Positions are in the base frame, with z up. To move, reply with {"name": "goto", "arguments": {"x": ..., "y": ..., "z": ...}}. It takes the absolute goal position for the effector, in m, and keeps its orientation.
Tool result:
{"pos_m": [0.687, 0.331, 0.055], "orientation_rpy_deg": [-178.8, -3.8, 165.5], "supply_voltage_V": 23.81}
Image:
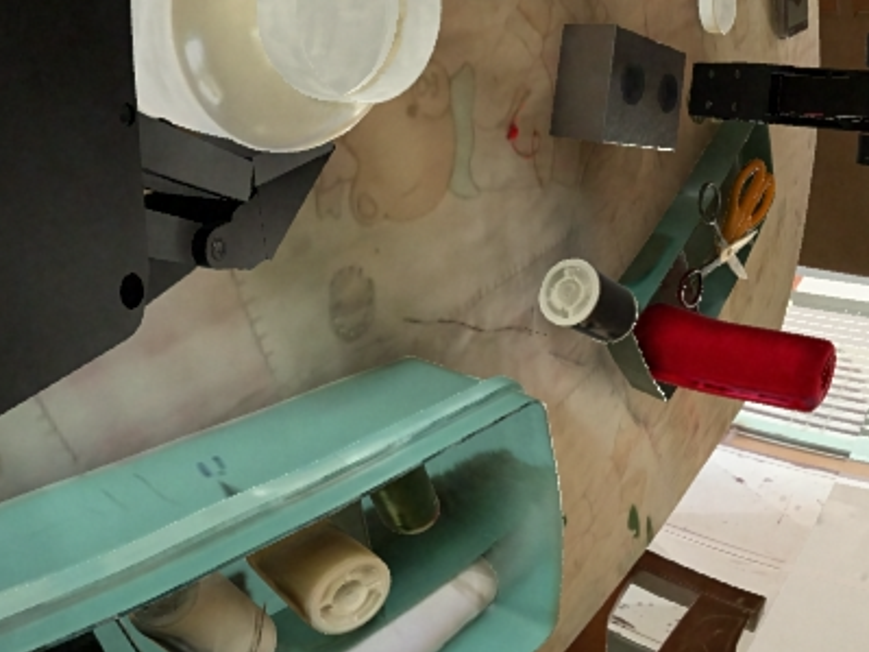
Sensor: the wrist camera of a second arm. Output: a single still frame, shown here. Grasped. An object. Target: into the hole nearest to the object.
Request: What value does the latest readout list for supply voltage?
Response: 23.81 V
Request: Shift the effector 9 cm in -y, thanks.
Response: {"name": "goto", "arguments": {"x": 0.687, "y": 0.241, "z": 0.055}}
